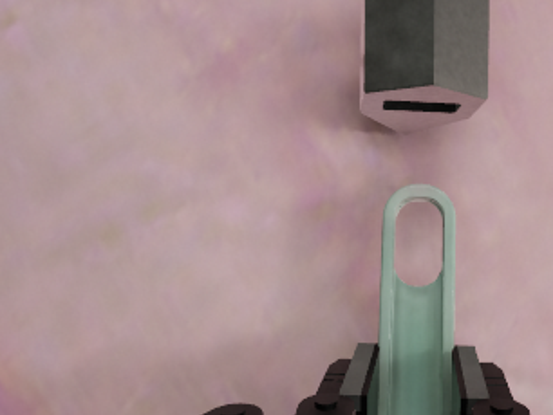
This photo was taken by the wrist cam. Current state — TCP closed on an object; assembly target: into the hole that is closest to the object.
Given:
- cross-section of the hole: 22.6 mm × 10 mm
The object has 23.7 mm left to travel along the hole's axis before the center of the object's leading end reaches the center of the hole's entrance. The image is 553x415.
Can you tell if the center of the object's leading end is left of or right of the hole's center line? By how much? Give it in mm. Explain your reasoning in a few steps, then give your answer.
Leading end at (419, 185), hole at (421, 106)
Gap along the axis ≈ 23.7 mm
Pushed straight in, it lands at (420, 103)
Its miss has a component of 0.6 px left
Scale that way ≈ 3.43 px/mm
Offset = 0.6 / 3.43 = 0.2 mm
Answer: left, 0.2 mm
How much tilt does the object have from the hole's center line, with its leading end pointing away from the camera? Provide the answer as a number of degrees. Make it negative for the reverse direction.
2
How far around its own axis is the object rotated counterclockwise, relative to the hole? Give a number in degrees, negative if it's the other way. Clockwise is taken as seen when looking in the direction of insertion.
9
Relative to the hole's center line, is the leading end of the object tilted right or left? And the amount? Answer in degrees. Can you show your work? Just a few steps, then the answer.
Leading end at (419, 185)
50 mm back along its center line: (416, 358)
If it were straight, that would be at (418, 357)
The difference has a component of 2.2 px left
At about 3.45 px/mm, that's 2.2 / 3.45 = 0.6 mm
Its rear end leans asin(0.6 / 50) = 1° that way, so its leading end points right
Answer: right, 1°
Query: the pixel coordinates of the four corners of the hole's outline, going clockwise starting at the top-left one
(384, 99), (462, 103), (454, 113), (381, 109)
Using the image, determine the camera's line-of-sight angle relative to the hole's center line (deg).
74°
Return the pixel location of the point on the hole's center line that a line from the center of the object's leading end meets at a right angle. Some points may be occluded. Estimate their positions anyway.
(420, 187)
